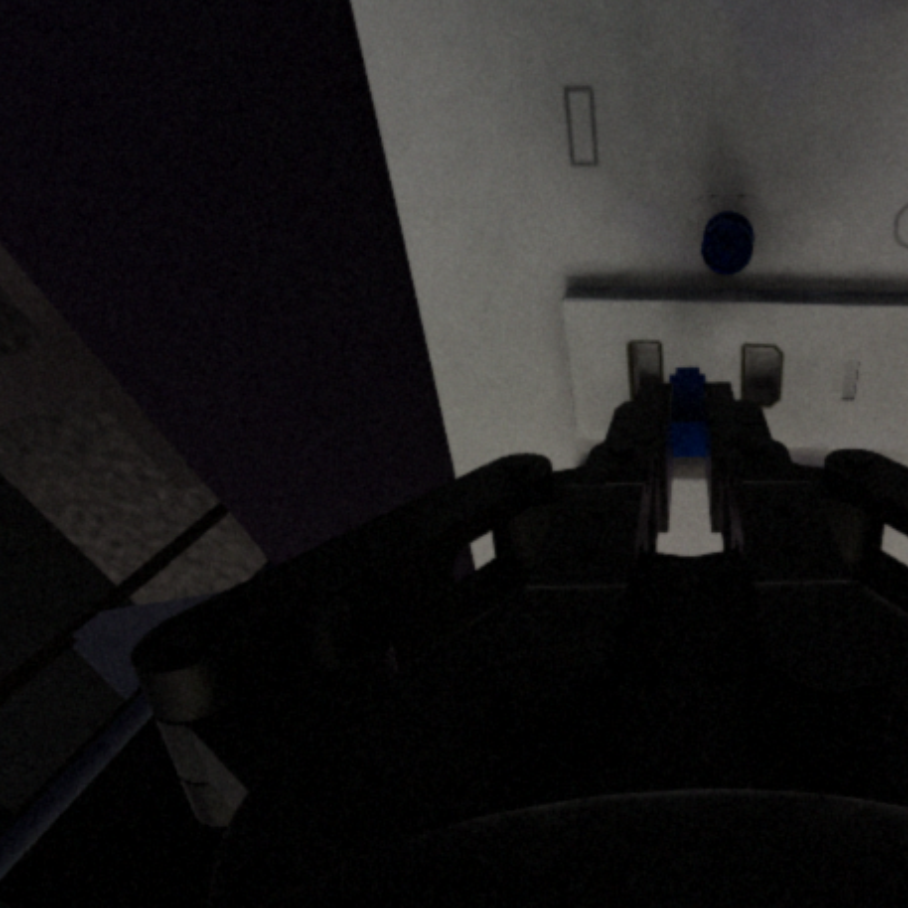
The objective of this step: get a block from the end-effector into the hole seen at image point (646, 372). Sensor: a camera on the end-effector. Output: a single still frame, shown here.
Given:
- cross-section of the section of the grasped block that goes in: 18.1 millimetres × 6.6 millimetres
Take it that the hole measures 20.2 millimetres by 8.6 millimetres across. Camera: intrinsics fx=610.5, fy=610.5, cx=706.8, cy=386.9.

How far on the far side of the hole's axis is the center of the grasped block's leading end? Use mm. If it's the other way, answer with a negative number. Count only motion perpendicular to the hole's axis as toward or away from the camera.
-8.2

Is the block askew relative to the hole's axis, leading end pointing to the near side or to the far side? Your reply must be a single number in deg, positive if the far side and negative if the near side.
+5

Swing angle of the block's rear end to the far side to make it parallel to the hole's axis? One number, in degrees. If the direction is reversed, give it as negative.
+5

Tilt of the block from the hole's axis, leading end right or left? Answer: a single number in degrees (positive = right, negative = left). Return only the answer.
-4

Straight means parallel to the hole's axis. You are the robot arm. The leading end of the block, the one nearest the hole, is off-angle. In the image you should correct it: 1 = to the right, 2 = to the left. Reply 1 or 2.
1

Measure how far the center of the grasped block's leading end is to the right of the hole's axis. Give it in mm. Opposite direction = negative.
+14.3

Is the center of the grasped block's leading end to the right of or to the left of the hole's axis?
right

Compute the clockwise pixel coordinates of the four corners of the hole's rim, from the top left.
(631, 343), (658, 343), (660, 400), (634, 400)

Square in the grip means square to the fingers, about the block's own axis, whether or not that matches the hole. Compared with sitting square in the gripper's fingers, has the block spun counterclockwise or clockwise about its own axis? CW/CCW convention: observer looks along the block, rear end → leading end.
counterclockwise

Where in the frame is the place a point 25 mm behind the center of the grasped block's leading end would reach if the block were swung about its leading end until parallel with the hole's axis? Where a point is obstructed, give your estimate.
(681, 443)

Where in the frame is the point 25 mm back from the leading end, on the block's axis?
(691, 437)

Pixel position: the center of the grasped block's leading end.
(689, 396)

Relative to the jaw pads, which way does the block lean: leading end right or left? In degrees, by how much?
left, 1 deg

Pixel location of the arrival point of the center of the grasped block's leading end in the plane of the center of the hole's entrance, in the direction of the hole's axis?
(695, 361)

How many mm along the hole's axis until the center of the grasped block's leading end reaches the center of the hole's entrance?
23.8 mm
